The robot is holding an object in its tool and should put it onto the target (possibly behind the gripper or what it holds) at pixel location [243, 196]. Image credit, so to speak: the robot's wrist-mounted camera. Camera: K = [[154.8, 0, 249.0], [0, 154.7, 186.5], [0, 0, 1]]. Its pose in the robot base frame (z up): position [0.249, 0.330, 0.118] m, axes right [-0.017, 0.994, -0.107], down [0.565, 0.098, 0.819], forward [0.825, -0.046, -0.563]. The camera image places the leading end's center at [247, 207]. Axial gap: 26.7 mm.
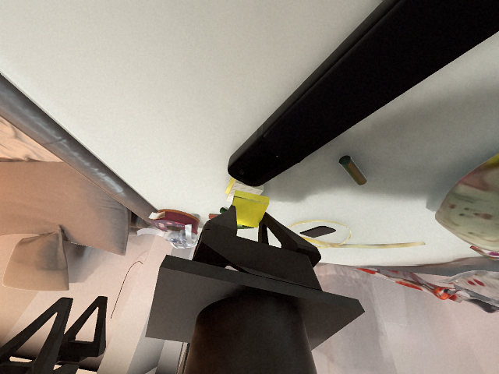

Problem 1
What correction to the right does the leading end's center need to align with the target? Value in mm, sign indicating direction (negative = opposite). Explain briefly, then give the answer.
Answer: Leading end at [247, 207], target at [243, 196]
Gap along the axis ≈ 26.7 mm
Pushed straight on, it lands at [250, 187]
Its miss has a component of 5.6 px to the right
Scale that way ≈ 0.79 px/mm
Offset = 5.6 / 0.79 = 7.1 mm
=> -7.1

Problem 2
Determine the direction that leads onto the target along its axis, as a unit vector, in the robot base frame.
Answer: [0.00, 0.00, -1.00]

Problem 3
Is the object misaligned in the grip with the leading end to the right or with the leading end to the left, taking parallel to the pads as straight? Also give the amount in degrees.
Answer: Unclear from this view: probably between 10 degrees left and 22 degrees right. A closer look or another angle would help.

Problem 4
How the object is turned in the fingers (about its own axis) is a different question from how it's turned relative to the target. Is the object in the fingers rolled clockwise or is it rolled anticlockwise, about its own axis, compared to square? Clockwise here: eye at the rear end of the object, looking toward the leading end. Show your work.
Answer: Across its leading end, its midline runs from [231, 204] to [263, 210]
Square in the fingers, that would run from [232, 202] to [262, 212]
So it's rolled about 9° anticlockwise
=> anticlockwise

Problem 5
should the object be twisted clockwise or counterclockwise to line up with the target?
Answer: clockwise

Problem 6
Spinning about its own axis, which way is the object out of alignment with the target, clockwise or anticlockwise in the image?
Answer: It's out anticlockwise.

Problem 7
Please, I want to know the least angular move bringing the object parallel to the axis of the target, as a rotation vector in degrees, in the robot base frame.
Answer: [0, 11, 0]

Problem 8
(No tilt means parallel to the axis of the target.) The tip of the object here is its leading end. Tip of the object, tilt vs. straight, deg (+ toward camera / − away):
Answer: -11°

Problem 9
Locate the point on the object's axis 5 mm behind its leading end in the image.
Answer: [247, 211]

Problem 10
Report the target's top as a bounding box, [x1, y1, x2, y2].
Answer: [226, 182, 263, 206]

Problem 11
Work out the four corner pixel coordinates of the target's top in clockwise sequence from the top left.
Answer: [235, 182], [263, 190], [249, 206], [226, 200]

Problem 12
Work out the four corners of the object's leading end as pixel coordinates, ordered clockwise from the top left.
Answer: [235, 189], [269, 197], [257, 222], [229, 216]

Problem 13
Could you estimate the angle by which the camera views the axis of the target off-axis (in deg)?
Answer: 59 degrees

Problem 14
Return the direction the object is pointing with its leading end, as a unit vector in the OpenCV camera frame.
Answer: [0.10, -0.69, 0.71]

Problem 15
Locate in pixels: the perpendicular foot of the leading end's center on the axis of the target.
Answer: [240, 214]

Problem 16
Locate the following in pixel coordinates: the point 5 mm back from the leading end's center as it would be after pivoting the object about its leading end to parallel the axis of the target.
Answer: [247, 211]
